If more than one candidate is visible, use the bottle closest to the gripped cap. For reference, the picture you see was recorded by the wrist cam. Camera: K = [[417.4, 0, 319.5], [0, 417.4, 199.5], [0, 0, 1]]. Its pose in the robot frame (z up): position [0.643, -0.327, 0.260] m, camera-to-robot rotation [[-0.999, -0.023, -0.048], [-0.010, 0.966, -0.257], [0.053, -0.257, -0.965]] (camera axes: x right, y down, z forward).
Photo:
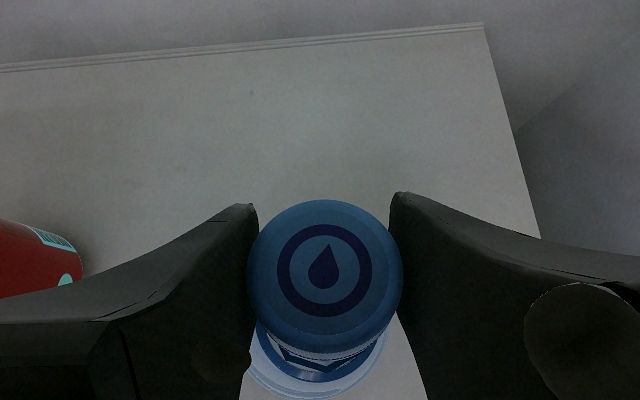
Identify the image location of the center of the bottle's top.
(321, 314)

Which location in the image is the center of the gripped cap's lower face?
(324, 285)

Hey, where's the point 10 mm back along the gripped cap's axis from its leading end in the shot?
(324, 273)

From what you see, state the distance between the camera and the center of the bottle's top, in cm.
10.0 cm

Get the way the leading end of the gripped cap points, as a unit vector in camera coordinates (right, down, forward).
[0.01, 0.43, 0.90]

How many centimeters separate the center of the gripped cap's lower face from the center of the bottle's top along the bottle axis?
Hard to tell when looking along the axis: probably 0.00 to 1.10 cm. A look from the side would help.

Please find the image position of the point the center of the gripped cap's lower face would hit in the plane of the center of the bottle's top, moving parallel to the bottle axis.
(322, 287)

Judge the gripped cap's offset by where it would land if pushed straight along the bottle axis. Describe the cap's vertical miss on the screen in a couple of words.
Too far up

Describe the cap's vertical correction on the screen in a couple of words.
Move it down

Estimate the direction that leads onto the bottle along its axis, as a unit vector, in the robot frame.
[0.00, 0.00, -1.00]

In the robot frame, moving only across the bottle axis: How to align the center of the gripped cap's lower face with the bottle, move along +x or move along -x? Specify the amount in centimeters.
+x, 0.03 cm

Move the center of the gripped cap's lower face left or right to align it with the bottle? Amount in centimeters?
Left, 0.04 cm

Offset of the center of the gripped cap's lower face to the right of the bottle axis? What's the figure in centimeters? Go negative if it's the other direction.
0.04

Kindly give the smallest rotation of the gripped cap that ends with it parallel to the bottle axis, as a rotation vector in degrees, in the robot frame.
[-10, -4, 0]

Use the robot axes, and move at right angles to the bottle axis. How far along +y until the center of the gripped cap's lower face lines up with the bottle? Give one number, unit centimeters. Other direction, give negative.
0.61

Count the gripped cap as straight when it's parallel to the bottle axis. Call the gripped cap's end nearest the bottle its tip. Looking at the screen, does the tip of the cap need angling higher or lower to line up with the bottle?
Higher
